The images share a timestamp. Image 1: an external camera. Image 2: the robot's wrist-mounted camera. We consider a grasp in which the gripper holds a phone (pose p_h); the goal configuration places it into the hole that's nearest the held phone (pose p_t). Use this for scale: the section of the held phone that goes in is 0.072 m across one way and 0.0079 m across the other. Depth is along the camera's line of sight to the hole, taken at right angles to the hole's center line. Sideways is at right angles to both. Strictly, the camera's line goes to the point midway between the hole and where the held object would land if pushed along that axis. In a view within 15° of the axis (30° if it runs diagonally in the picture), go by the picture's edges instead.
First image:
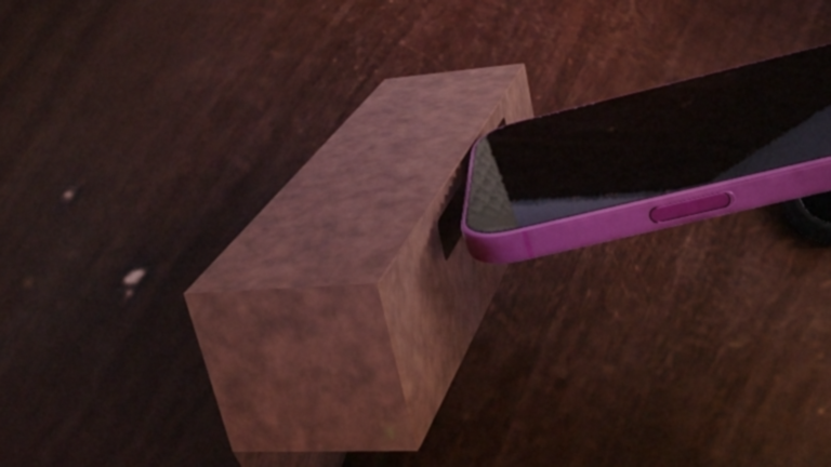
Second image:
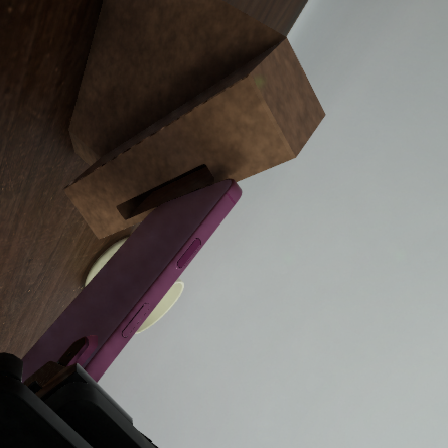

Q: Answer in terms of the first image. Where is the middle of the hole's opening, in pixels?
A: (477, 182)
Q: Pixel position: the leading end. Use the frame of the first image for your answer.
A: (469, 196)
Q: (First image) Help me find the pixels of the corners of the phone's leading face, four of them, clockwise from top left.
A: (471, 140), (479, 165), (466, 261), (457, 232)
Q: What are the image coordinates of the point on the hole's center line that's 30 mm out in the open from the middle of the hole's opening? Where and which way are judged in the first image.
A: (584, 174)
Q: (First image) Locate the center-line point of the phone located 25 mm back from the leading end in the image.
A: (565, 173)
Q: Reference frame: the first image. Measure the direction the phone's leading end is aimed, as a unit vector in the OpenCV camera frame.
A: [-0.95, 0.22, 0.21]
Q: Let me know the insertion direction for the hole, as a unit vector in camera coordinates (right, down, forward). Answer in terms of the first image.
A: [-0.94, 0.06, 0.34]
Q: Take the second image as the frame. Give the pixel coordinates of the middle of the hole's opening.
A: (160, 195)
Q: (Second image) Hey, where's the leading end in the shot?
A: (197, 196)
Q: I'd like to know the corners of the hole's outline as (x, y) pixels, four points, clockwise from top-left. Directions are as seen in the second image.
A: (115, 206), (205, 163), (216, 181), (124, 220)
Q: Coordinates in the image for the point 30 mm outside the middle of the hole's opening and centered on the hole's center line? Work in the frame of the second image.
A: (134, 222)
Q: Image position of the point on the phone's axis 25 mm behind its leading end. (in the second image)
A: (172, 226)
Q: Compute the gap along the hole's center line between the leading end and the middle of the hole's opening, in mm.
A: 6.1
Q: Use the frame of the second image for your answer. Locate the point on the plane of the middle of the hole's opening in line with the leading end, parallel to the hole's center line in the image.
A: (202, 190)
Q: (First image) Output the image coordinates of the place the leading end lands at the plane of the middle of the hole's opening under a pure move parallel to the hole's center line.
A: (446, 198)
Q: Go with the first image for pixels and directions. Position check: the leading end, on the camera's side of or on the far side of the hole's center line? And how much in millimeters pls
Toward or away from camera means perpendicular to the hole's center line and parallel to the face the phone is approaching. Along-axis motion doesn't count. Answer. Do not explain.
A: 28.2 mm to the camera's side
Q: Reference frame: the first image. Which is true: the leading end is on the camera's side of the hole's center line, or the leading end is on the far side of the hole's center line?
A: Camera's side
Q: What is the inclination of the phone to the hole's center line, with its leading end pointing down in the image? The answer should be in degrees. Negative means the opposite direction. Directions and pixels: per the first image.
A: 8.8
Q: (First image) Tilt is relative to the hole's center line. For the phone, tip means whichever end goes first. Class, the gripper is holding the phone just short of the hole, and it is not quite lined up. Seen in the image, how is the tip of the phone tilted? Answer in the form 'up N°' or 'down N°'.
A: down 8.8°
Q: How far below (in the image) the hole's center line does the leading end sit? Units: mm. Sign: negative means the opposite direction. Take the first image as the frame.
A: 3.4
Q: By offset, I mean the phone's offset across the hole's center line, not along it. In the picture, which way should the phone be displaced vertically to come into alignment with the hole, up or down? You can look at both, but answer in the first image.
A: Up
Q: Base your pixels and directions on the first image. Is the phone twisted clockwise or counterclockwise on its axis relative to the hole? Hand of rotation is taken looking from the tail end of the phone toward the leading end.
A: Counterclockwise
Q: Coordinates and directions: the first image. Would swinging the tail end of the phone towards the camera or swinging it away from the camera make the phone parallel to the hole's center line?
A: Towards
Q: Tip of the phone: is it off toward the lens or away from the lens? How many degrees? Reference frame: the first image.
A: Toward the lens, 8.0°
